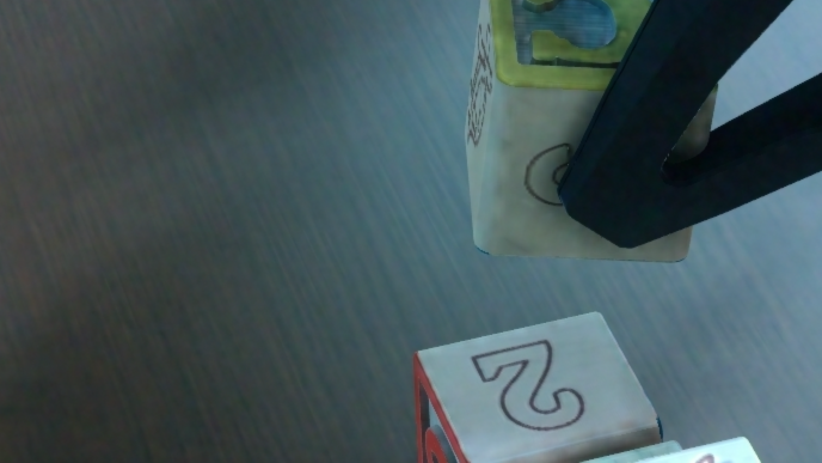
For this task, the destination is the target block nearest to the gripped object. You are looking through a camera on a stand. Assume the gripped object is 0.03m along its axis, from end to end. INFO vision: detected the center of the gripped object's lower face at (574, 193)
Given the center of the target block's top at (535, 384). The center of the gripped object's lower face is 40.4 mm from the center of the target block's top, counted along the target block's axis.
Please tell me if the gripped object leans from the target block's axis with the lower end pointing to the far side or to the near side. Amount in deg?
1 degree to the far side
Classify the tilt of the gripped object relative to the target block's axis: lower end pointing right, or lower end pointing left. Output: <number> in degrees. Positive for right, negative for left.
-7
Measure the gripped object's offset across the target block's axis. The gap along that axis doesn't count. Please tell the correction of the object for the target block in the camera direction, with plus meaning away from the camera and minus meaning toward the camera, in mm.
+6 mm
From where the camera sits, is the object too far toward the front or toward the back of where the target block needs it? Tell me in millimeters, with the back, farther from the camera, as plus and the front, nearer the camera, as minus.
-6 mm
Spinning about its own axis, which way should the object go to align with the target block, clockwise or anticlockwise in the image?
It should go anticlockwise.
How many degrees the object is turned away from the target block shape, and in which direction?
14° clockwise
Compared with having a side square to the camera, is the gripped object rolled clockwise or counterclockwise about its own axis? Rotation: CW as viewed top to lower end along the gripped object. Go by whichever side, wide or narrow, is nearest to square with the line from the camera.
Counterclockwise
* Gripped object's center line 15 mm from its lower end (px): (586, 108)
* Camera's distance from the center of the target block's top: 50.4 cm
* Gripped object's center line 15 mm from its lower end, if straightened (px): (572, 106)
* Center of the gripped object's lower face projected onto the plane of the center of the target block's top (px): (577, 410)
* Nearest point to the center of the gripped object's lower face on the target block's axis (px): (530, 167)
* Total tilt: 8 degrees
